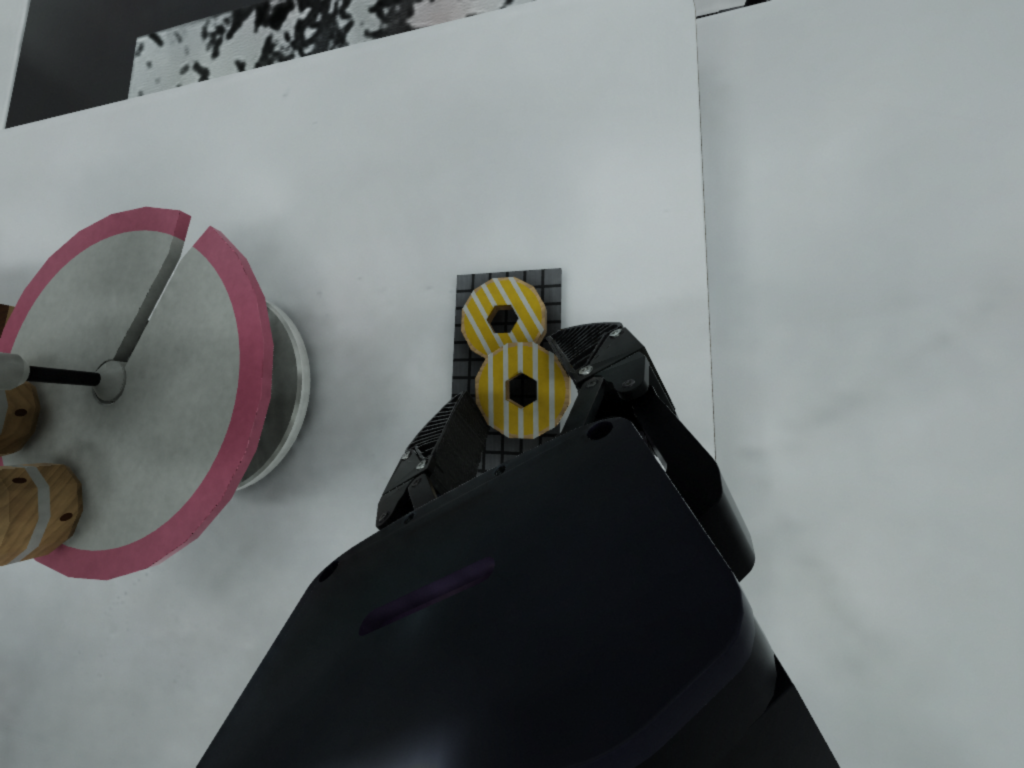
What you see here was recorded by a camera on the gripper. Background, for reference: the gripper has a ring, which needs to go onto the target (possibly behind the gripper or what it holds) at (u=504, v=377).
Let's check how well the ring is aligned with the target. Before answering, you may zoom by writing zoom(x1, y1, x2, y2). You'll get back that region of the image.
zoom(240, 90, 730, 580)
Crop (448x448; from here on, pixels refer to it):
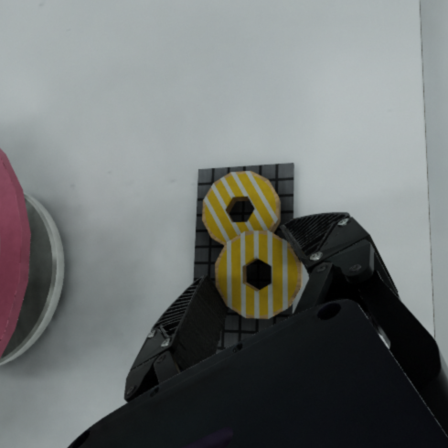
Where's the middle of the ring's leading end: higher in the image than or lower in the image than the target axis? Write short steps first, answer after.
Leading end at (260, 274), target at (241, 262)
Gap along the axis ≈ 14.7 mm
Pushed straight on, it lands at (263, 276)
Its miss has a component of 13.7 px toward the bottom of the picture
Scale that way ≈ 1.41 px/mm
Offset = 13.7 / 1.41 = 9.7 mm
Answer: Lower
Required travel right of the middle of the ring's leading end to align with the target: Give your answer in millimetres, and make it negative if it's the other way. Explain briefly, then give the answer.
Leading end at (260, 274), target at (241, 262)
Gap along the axis ≈ 14.7 mm
Pushed straight on, it lands at (263, 276)
Its miss has a component of 22.0 px right
Scale that way ≈ 1.4 px/mm
Offset = 22.0 / 1.4 = 15.7 mm
Answer: -15.7
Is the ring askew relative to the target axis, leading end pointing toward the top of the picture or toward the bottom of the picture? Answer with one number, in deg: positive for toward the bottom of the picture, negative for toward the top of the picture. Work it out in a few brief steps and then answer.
Leading end at (260, 274)
10 mm back along its center line: (256, 274)
If it were straight, that would be at (257, 272)
The difference has a component of 2.1 px toward the bottom of the picture
At about 1.62 px/mm, that's 2.1 / 1.62 = 1.3 mm
Its tail end leans asin(1.3 / 10) = 7° that way, so its leading end points toward the top of the picture
Answer: -7
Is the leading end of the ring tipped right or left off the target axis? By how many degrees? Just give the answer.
Right, 2 degrees
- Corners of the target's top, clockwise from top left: (197, 168), (294, 162), (292, 371), (189, 364)
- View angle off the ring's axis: 12 degrees
